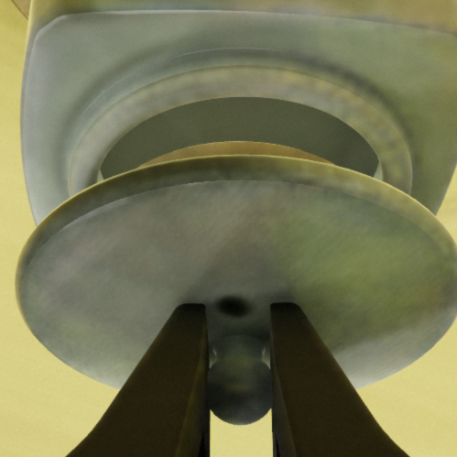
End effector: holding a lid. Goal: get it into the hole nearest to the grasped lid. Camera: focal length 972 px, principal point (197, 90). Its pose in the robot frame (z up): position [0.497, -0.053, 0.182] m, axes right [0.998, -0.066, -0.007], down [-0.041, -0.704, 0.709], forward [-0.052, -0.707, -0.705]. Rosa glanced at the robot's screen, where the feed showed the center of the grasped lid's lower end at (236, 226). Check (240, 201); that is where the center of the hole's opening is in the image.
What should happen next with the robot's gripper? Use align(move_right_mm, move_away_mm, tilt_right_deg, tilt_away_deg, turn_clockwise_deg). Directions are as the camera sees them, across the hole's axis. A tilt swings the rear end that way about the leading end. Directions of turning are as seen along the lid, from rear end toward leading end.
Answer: align(0.6, 3.2, 0, -2, 0)

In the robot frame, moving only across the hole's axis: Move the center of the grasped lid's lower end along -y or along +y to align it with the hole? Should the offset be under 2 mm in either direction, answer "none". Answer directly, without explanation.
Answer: -y

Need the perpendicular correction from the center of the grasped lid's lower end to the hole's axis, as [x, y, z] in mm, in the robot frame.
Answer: [0.5, -3.2, 0.0]

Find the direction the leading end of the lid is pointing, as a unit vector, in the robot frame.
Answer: [0.01, 0.03, -1.00]

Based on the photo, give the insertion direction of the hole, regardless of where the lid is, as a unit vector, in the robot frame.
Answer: [0.00, 0.00, -1.00]
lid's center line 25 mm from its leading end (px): (240, 406)
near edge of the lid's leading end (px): (234, 137)
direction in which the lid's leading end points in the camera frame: [0.01, -0.73, 0.68]
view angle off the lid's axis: 55 deg
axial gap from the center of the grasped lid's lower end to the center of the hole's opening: 0.7 cm
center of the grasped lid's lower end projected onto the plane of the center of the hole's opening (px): (235, 187)
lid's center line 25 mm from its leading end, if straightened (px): (241, 403)
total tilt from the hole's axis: 2 deg
